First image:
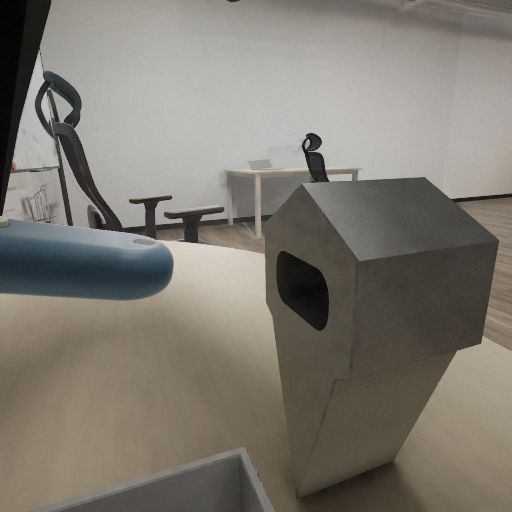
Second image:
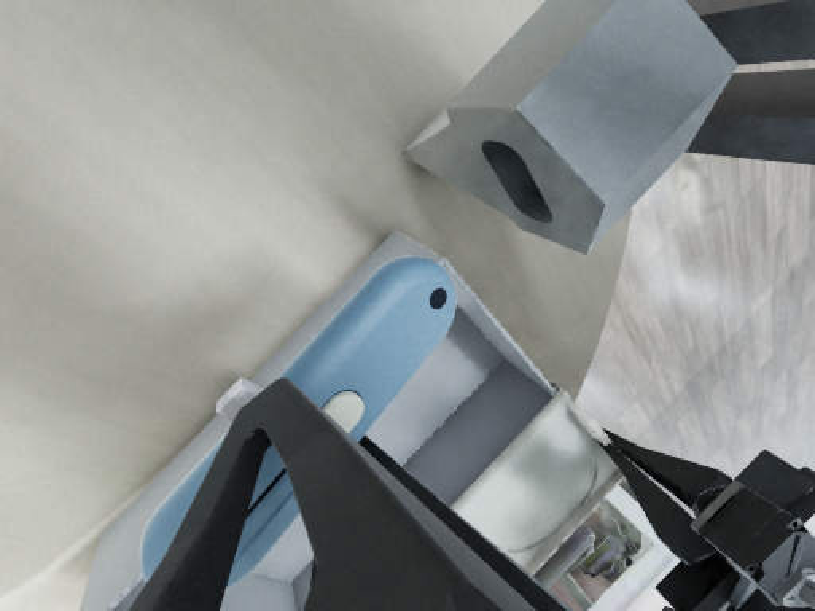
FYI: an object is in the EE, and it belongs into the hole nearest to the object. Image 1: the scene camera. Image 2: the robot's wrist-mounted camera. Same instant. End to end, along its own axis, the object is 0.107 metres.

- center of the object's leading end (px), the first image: (173, 268)
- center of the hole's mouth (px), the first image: (298, 287)
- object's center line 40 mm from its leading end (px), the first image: (20, 254)
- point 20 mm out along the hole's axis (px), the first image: (242, 297)
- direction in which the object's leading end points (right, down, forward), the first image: [0.95, 0.11, 0.30]
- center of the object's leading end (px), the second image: (441, 270)
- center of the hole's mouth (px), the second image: (517, 184)
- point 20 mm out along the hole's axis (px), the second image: (476, 228)
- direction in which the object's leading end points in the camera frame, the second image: [0.64, -0.74, 0.22]
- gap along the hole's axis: 39 mm
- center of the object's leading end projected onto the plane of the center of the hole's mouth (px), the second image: (531, 174)
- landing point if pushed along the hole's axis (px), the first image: (290, 253)
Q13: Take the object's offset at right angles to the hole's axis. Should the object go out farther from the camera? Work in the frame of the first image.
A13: No
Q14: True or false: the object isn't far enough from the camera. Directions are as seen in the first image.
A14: False
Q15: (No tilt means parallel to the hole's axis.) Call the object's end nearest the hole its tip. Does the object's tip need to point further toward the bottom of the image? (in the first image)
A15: No
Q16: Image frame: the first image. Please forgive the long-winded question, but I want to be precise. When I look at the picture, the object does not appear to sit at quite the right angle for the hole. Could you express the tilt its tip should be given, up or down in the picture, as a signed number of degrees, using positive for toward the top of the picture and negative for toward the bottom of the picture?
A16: +13°
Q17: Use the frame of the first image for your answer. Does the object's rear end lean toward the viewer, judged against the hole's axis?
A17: no
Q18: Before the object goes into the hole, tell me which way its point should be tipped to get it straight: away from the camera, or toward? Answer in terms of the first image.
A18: Away
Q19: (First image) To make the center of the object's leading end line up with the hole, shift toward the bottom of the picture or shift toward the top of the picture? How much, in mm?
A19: down, 12 mm
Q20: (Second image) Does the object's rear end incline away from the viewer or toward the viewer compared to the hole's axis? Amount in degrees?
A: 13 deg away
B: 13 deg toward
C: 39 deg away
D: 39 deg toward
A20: B
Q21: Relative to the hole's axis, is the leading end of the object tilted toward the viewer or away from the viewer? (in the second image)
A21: away
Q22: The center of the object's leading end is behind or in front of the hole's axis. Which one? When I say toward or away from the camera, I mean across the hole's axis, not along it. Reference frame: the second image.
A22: in front
